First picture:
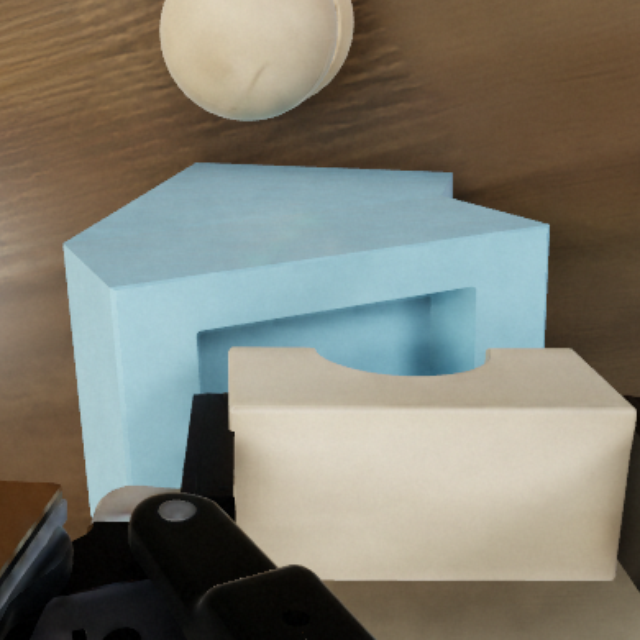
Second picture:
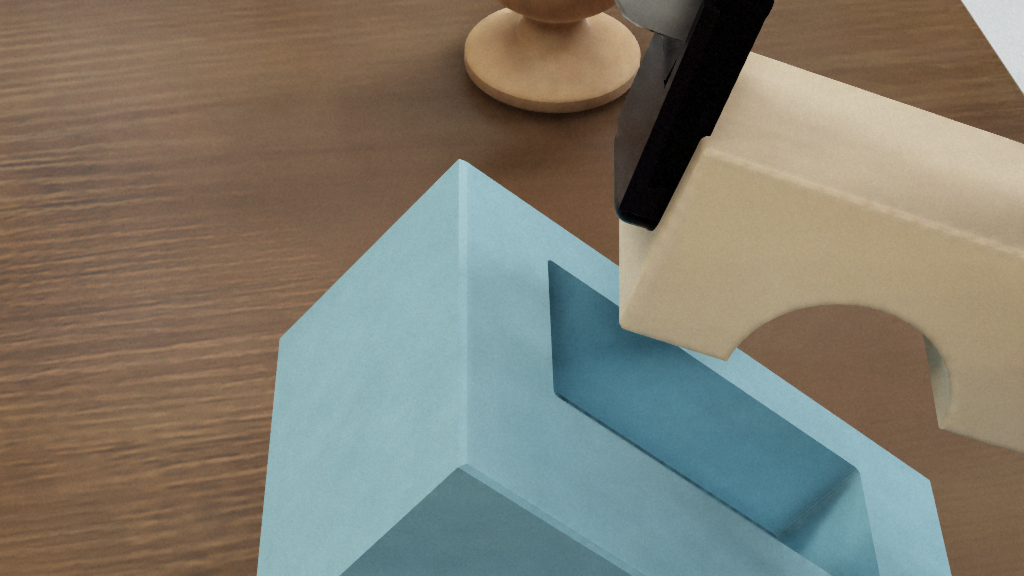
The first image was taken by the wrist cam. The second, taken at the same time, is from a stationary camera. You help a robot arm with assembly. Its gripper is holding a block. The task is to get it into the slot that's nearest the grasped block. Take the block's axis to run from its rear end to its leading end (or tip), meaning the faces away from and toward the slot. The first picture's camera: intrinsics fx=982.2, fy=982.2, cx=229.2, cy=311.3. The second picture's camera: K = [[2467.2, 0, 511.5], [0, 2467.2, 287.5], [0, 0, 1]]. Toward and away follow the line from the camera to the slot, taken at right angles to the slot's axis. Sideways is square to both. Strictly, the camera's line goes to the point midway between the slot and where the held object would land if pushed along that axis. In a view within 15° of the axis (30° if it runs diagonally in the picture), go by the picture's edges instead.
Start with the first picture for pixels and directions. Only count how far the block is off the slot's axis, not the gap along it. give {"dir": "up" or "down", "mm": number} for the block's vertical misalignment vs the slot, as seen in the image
{"dir": "down", "mm": 1}
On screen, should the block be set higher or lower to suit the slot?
higher
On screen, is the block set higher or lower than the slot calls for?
lower
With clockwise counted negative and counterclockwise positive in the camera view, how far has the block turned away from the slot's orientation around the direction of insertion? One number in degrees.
-3°
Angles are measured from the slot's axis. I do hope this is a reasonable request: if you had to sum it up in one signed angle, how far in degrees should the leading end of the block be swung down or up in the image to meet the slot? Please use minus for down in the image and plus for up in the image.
-13°
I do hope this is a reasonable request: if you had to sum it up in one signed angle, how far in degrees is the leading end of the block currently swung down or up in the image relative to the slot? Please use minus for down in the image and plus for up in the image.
+13°
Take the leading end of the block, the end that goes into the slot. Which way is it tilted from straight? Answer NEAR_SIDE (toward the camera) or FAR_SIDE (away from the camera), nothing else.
FAR_SIDE
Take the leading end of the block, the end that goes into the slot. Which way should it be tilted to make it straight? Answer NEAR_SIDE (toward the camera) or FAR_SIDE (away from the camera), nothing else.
NEAR_SIDE
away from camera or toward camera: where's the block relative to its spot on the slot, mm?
toward camera, 1 mm
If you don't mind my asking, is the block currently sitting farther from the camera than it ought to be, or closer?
closer
